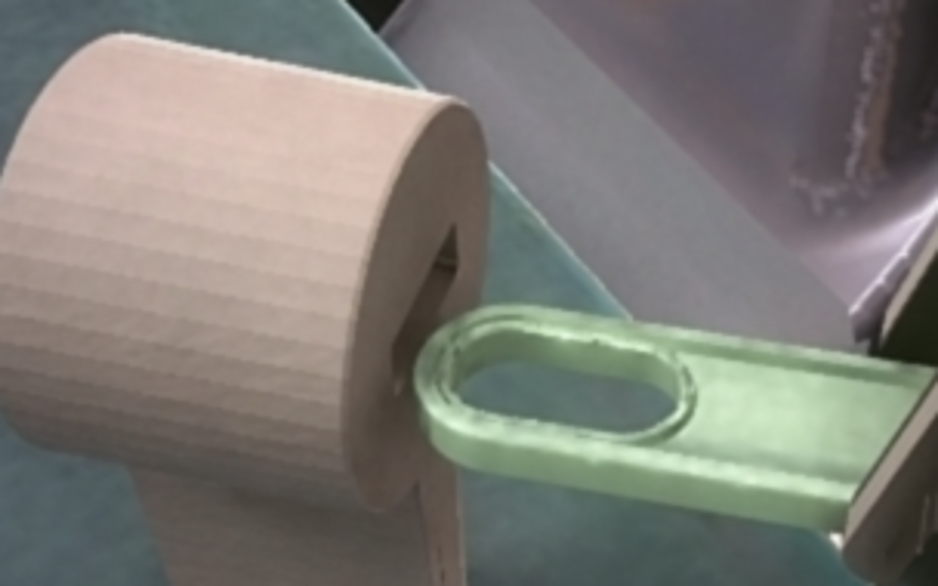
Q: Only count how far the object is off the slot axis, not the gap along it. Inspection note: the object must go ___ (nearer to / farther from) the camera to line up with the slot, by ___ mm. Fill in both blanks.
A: Farther from, 8.1 mm

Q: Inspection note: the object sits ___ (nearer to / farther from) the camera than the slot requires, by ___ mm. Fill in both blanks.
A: Nearer to, 8.1 mm

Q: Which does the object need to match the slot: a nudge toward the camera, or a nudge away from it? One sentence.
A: It needs a nudge away from the camera.

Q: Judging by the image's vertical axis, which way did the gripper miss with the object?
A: Down
